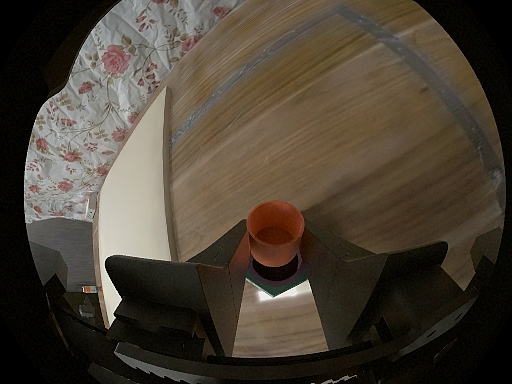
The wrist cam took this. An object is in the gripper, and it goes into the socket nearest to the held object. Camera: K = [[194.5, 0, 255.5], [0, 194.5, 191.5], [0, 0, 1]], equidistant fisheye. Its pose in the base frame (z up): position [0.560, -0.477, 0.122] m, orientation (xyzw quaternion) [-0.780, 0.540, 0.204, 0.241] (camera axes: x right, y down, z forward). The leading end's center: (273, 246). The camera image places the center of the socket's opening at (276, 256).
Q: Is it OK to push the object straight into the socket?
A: No. Swing the object's tail end 11 deg toward the viewer, pivoting on its leading end. Move the object 2.1 mm to the right and 4.3 mm toward the viewer. Then push it straight in.

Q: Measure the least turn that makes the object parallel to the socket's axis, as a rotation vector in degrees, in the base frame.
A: [3, -10, -5]

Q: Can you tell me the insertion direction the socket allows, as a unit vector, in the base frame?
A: [-0.55, 0.28, -0.79]

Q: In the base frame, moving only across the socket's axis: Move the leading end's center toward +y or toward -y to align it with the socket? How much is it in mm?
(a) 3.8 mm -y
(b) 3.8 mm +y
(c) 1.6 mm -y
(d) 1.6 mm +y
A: a
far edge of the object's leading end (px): (275, 226)
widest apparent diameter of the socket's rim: 51 px
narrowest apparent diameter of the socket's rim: 48 px
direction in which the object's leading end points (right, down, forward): [0.03, 0.70, 0.71]

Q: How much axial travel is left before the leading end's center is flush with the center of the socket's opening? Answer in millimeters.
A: Unclear from nearly end-on: roughly 0 to 12 mm. A look from the side would help.
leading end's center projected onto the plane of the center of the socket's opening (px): (273, 249)
